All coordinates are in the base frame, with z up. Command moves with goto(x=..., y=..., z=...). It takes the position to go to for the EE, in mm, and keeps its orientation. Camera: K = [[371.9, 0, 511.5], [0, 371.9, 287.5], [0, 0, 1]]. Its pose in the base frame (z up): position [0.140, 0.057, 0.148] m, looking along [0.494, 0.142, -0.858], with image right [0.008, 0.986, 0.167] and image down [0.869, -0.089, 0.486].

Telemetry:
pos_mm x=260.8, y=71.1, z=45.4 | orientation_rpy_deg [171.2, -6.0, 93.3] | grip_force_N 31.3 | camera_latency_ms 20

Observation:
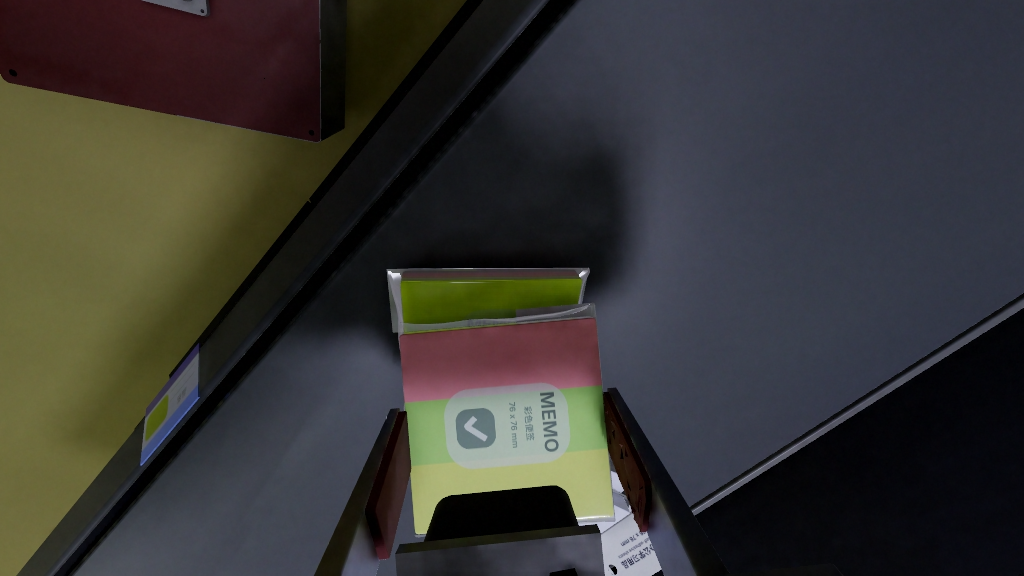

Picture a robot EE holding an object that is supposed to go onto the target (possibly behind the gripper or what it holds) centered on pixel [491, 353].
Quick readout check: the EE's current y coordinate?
71.1

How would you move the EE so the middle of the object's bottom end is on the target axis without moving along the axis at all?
goto(x=250.0, y=68.0, z=45.4)

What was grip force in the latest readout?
31.3 N
